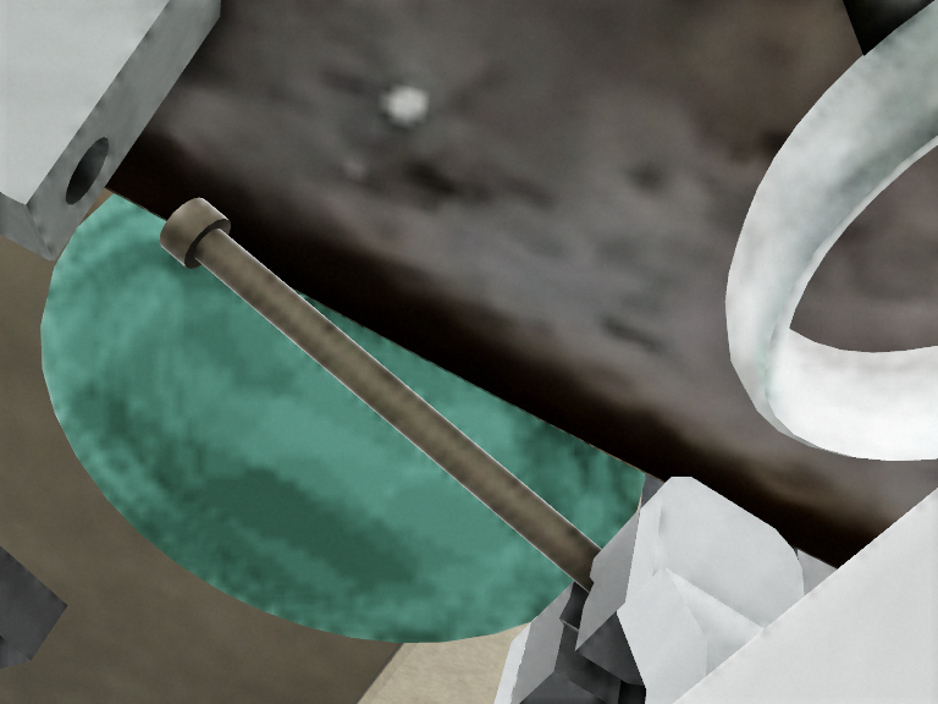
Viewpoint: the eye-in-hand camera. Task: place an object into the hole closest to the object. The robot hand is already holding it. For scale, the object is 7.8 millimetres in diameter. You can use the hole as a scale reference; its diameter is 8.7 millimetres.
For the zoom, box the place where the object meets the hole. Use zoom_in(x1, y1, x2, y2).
zoom_in(40, 30, 490, 480)
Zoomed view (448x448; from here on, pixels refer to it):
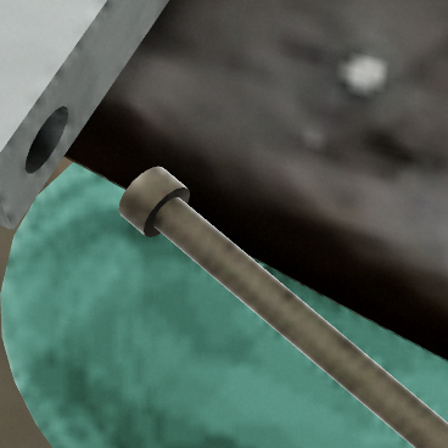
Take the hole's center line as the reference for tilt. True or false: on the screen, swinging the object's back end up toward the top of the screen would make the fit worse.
False
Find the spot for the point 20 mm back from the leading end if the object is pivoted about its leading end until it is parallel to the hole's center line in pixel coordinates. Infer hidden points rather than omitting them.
(284, 270)
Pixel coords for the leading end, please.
(142, 191)
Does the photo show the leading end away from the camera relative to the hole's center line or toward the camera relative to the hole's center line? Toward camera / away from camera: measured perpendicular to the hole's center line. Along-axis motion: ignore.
Away
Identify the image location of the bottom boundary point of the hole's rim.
(27, 173)
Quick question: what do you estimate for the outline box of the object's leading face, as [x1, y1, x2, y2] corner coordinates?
[118, 166, 164, 216]
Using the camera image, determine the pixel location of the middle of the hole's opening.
(47, 140)
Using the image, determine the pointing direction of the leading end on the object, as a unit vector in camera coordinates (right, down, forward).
[-0.77, -0.63, 0.12]
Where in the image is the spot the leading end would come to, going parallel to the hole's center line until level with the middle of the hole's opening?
(66, 149)
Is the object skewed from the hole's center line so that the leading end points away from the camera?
Yes
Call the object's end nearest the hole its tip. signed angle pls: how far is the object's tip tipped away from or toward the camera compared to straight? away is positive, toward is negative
+14°
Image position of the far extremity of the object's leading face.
(153, 199)
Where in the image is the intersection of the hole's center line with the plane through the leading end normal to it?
(128, 185)
